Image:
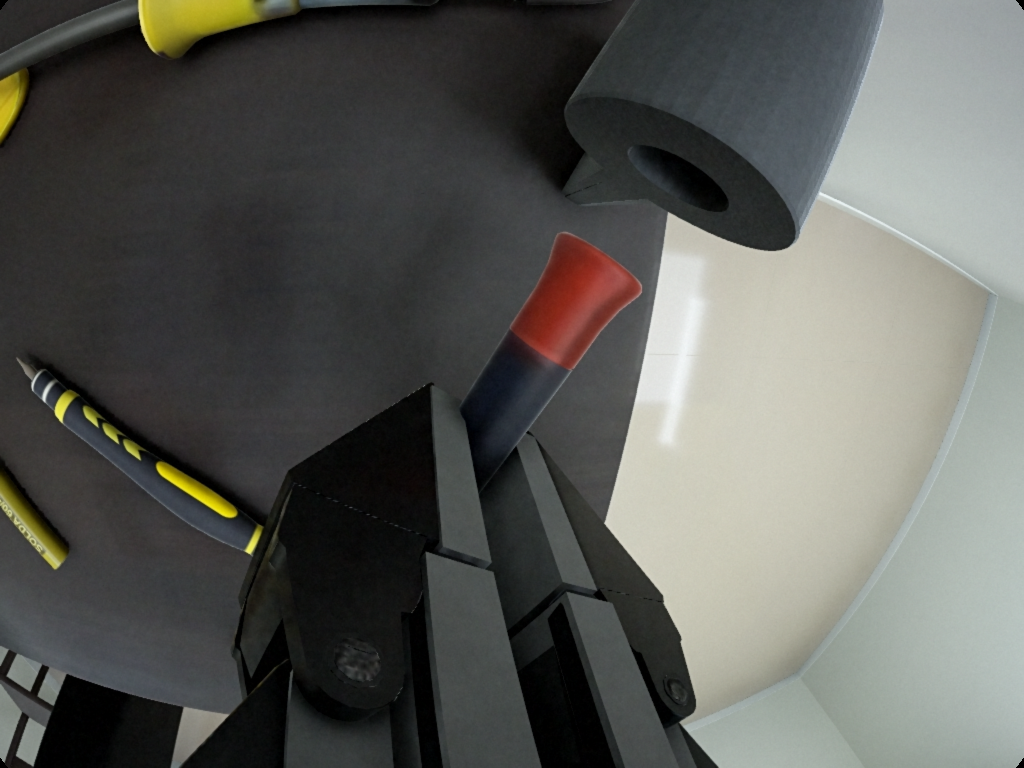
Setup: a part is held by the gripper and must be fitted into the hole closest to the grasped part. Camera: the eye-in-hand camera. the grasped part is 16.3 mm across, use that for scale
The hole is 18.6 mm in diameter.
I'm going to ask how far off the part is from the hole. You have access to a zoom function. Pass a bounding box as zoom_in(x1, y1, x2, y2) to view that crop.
zoom_in(430, 110, 890, 570)
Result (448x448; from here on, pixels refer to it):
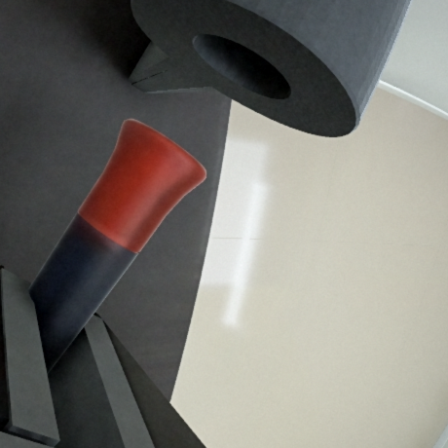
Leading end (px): (167, 145)
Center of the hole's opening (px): (241, 67)
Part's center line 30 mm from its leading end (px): (67, 291)
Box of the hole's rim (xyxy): [192, 34, 291, 99]
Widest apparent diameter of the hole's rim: 112 px
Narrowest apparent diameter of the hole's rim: 36 px
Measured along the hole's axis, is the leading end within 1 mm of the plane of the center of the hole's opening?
No
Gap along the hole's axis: 1.8 cm
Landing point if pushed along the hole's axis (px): (219, 55)
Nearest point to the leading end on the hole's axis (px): (189, 158)
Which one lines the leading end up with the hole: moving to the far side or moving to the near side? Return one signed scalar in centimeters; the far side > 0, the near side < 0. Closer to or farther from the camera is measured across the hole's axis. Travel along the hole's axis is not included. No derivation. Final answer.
0.0
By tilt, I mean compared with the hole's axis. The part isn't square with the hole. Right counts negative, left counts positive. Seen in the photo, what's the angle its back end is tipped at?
4.1°
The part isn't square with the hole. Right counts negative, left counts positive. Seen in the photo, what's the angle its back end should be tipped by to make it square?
-4.1°
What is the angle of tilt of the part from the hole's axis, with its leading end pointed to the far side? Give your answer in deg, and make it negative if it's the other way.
+1.6
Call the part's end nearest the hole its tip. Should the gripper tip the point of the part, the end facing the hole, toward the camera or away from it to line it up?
Toward the camera
